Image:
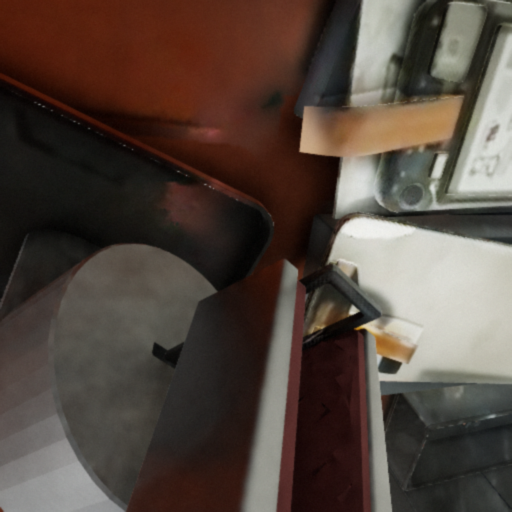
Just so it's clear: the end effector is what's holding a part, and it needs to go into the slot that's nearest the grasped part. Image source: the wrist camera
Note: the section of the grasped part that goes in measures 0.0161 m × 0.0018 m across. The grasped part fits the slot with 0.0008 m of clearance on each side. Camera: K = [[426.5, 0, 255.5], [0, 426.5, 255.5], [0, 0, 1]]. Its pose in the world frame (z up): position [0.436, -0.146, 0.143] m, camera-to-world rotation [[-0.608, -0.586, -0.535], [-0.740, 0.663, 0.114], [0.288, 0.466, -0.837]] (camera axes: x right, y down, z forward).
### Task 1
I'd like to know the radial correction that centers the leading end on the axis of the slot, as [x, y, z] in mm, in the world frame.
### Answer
[1.2, -0.6, -1.5]

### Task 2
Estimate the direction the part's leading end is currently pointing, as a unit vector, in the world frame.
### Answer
[-0.10, 0.90, -0.42]

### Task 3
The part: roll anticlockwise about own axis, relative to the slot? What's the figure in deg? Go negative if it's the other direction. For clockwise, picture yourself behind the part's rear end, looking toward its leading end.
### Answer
-1

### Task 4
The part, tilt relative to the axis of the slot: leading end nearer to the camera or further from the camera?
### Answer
Further

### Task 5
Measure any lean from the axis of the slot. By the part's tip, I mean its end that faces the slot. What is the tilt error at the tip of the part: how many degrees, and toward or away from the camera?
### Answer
6° away from the camera

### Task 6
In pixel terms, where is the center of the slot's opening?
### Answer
(181, 365)

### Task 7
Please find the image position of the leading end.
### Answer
(190, 371)

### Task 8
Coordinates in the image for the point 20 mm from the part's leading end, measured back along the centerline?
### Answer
(254, 339)

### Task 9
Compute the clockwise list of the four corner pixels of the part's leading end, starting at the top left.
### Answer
(163, 352), (216, 382), (215, 388), (162, 358)

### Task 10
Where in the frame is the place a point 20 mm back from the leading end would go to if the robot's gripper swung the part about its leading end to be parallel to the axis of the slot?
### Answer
(261, 339)

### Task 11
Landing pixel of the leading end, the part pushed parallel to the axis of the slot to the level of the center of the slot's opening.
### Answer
(183, 374)
